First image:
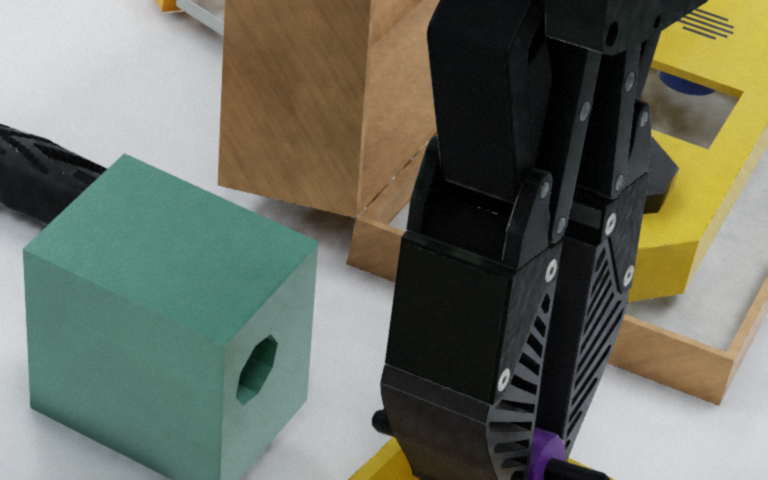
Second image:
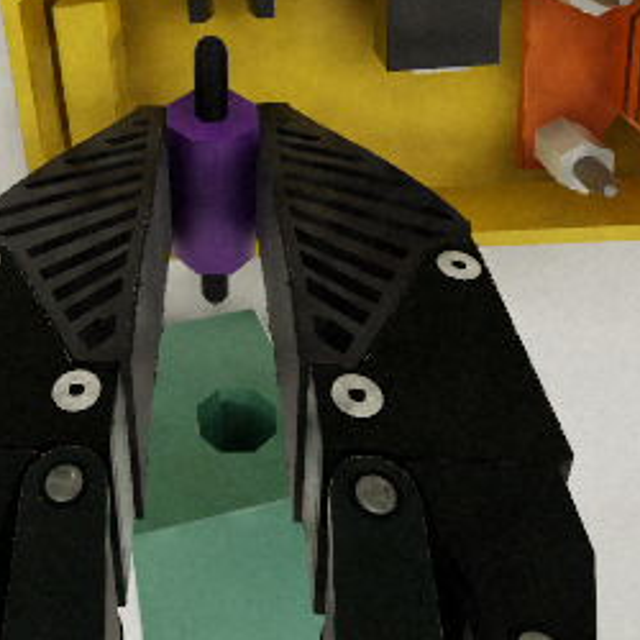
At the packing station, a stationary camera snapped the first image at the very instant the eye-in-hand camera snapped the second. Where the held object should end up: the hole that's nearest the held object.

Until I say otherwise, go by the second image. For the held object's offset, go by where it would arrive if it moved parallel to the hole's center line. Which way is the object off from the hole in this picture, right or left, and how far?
Left, 2.4 mm
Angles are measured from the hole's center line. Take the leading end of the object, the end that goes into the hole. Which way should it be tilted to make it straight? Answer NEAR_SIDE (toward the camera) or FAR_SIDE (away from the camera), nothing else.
NEAR_SIDE
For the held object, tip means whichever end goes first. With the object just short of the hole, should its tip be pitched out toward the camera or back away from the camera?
Out toward the camera
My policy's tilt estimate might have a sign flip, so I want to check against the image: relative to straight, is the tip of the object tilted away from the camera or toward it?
The tip is tilted away from the camera.
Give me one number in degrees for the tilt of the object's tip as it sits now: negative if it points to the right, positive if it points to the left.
+3°
